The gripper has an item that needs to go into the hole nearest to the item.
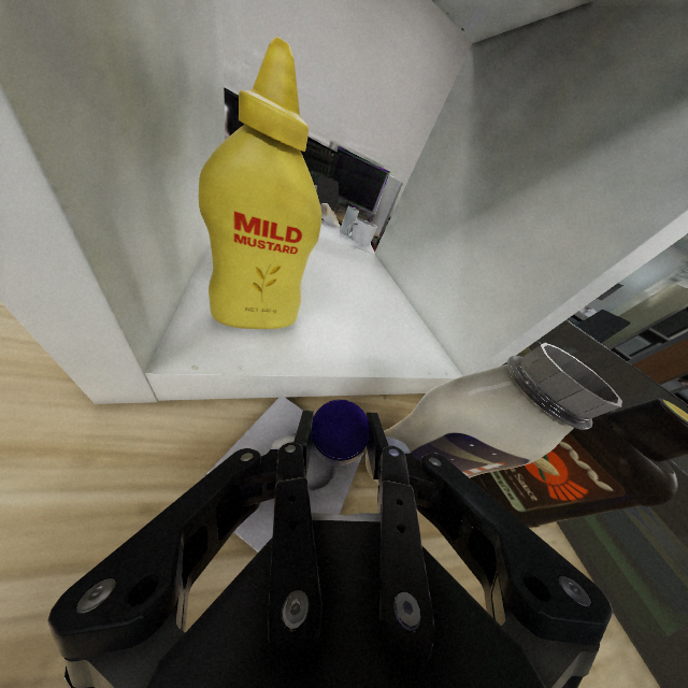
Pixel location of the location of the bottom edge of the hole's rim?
(310, 489)
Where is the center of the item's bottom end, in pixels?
(339, 433)
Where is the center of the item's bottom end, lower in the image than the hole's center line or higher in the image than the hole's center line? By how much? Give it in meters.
higher, 0.0064 m
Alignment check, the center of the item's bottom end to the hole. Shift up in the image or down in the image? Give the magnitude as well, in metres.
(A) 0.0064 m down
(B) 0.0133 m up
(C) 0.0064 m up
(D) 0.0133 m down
A
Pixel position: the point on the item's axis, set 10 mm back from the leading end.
(340, 428)
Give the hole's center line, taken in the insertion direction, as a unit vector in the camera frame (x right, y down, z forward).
[-0.35, 0.68, 0.65]
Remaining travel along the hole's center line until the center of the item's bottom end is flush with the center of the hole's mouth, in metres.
0.0392 m
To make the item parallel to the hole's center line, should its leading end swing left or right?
left
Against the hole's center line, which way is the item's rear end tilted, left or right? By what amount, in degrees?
left, 16°
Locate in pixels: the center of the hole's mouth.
(313, 458)
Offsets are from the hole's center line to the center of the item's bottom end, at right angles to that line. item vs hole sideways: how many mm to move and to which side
8.0 mm, left
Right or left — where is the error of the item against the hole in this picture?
Right
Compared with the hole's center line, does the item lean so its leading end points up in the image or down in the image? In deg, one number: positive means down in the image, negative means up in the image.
-6
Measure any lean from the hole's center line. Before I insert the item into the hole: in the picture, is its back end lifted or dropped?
Dropped
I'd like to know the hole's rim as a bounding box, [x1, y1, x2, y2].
[287, 433, 337, 489]
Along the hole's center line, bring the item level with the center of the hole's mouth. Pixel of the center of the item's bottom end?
(323, 451)
